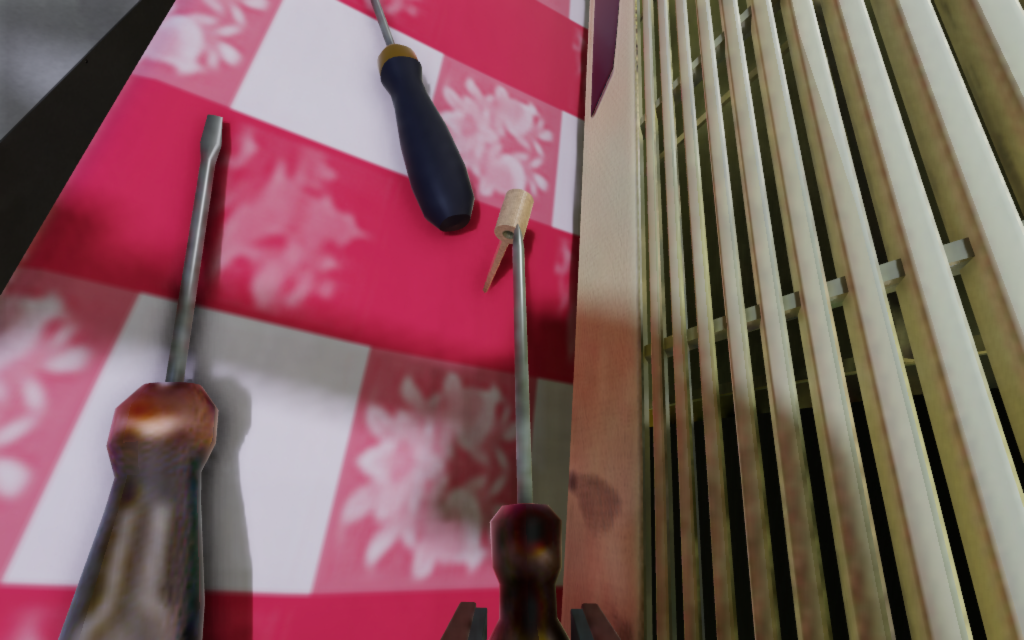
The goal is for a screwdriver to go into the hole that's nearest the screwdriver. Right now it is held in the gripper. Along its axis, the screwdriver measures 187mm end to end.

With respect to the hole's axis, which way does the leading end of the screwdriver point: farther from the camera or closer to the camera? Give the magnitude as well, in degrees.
3° farther
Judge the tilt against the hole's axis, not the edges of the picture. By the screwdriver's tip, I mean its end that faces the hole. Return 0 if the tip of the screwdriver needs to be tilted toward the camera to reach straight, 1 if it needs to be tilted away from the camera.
0
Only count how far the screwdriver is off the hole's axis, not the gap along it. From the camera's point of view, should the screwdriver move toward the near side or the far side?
Toward the far side.
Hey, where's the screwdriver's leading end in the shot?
(517, 224)
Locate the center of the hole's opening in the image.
(508, 234)
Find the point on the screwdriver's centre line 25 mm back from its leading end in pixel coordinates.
(519, 277)
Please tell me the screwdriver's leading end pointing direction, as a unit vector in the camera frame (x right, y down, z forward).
[-0.02, -0.90, 0.43]
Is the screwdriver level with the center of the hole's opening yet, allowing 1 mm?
Yes
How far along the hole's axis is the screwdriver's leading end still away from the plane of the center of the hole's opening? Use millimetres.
0.2 mm
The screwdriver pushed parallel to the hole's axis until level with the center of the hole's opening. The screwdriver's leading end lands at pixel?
(517, 223)
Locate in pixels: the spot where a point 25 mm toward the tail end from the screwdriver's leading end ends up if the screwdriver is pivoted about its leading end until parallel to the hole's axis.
(502, 276)
